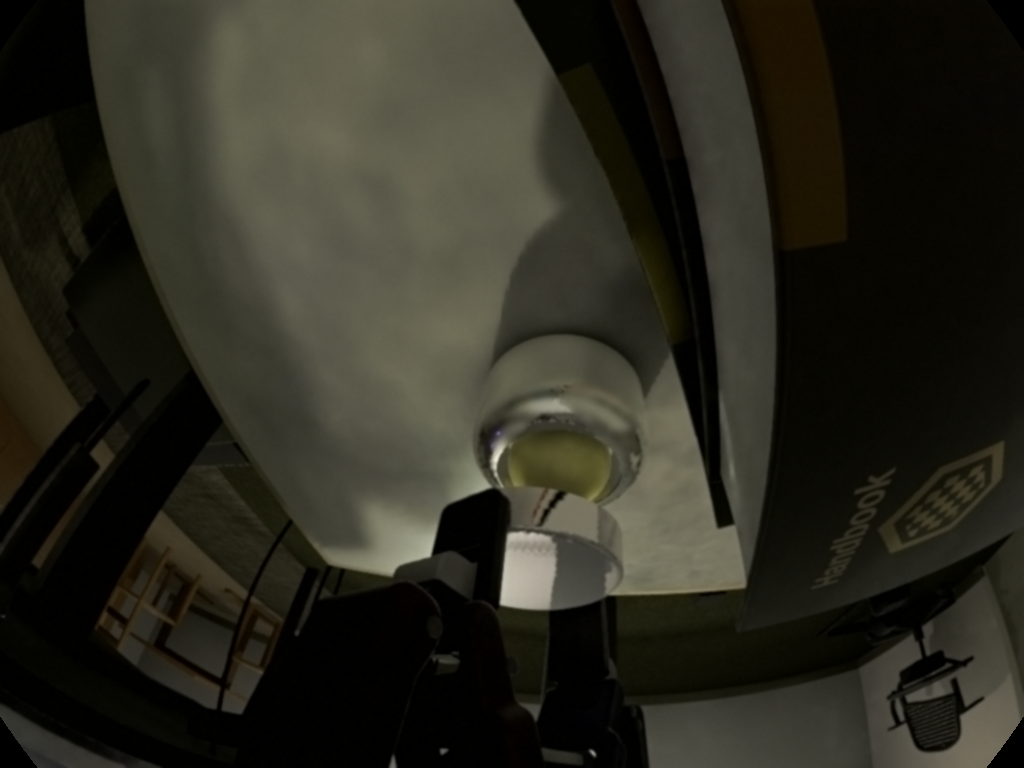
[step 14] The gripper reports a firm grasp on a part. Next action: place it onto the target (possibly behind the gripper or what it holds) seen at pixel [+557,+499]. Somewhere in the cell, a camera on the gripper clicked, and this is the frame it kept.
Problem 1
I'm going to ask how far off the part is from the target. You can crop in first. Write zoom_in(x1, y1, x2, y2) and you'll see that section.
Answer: zoom_in(410, 390, 650, 630)
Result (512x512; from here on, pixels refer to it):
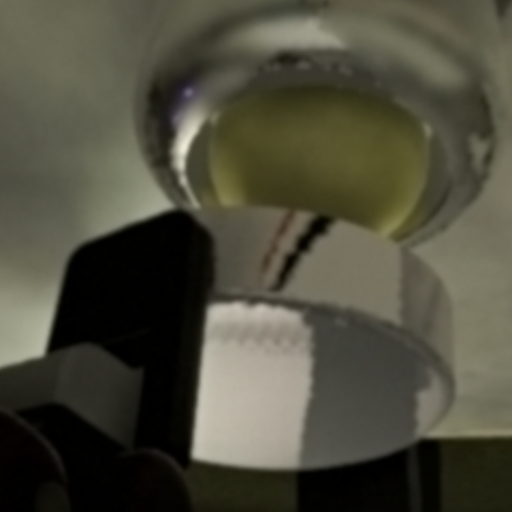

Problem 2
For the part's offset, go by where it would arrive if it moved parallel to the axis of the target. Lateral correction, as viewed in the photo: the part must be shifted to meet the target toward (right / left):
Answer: Right

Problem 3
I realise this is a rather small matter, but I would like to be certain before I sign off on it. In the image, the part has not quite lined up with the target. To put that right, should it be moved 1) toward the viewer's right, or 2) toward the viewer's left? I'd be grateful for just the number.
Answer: 1

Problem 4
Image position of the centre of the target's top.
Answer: x=313, y=232

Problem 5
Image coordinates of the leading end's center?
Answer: x=260, y=320

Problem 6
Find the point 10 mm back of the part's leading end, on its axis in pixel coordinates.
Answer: x=254, y=373

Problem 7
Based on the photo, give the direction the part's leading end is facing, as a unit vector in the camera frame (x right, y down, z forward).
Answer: [0.12, -0.62, 0.78]

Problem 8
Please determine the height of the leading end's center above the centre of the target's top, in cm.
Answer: 1.91

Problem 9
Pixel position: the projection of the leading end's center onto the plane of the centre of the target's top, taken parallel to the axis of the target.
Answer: x=270, y=229
